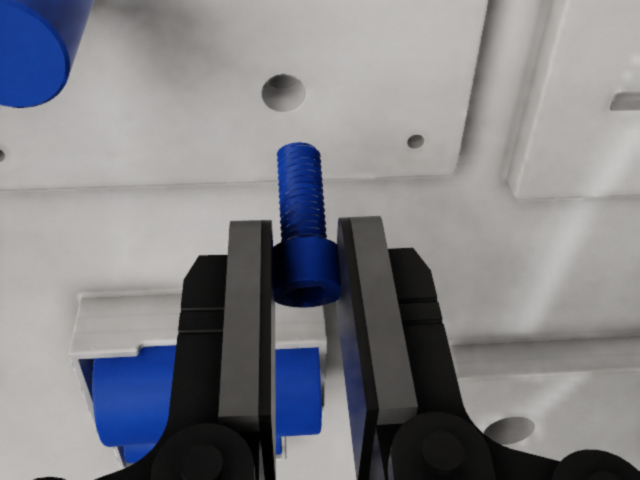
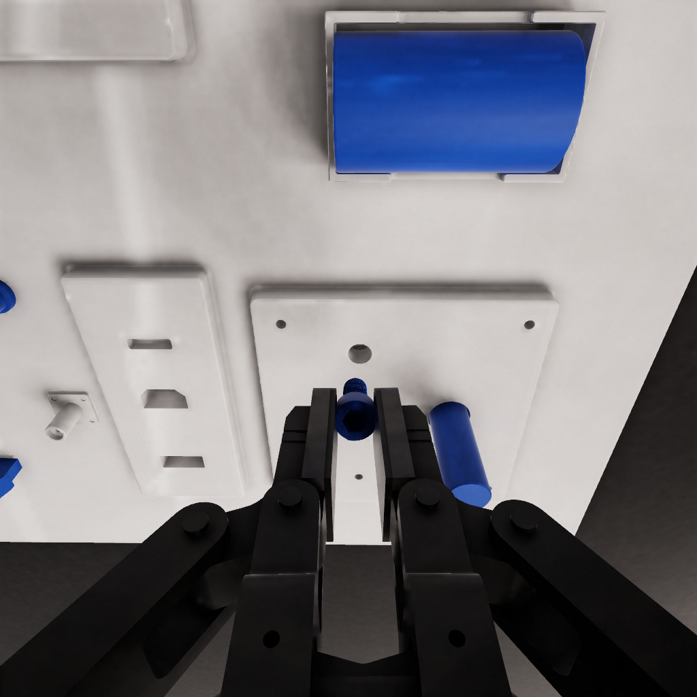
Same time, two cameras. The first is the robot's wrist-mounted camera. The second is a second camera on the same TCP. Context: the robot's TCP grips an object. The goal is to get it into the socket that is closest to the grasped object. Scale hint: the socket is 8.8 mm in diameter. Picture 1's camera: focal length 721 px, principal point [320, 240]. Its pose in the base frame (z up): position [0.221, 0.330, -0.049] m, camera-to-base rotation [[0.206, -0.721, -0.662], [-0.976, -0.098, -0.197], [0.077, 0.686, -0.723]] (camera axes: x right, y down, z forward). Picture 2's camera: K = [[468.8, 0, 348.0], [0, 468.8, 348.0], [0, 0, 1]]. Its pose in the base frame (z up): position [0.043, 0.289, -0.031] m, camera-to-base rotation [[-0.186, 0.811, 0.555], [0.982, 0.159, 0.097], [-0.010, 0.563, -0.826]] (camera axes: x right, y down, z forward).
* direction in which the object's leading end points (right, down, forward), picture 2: [0.01, -0.25, 0.97]
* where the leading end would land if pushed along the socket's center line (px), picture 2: [354, 354]
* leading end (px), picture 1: [298, 153]
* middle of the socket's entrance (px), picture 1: [283, 94]
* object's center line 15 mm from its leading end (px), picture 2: [355, 404]

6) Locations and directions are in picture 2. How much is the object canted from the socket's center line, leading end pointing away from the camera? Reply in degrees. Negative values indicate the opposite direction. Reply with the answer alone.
20
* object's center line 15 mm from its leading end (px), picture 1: [303, 225]
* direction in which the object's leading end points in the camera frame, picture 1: [-0.07, -0.89, 0.44]
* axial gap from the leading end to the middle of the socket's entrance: 20.7 mm
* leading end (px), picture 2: [355, 388]
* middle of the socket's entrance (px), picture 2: [359, 354]
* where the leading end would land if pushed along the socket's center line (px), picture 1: [293, 93]

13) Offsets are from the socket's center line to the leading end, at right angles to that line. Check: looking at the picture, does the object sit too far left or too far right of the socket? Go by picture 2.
Too far left

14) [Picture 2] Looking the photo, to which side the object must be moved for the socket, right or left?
Right
